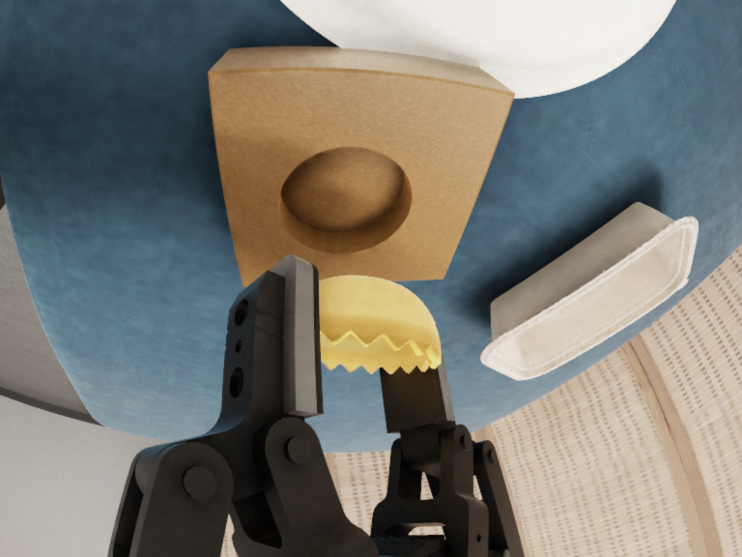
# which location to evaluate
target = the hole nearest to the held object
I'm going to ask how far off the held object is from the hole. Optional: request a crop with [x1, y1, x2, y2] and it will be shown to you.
[90, 30, 470, 410]
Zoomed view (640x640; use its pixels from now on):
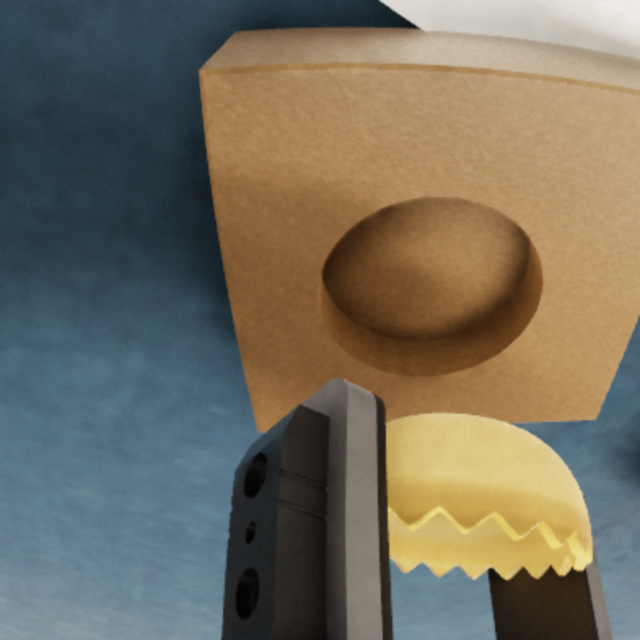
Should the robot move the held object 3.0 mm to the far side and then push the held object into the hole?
No. That move goes the wrong way. Swing the held object's back end 14° right and 15° to the near side, pivoting on its leading end. Move the held object 3.0 mm to the near side. Then guide it straight in.
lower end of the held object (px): (458, 439)
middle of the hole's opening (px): (432, 297)
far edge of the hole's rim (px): (445, 374)
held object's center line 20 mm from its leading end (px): (449, 551)
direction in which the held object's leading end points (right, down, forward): [0.07, -0.91, 0.40]
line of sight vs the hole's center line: 38°
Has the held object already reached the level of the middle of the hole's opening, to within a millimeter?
no
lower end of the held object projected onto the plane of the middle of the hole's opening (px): (435, 307)
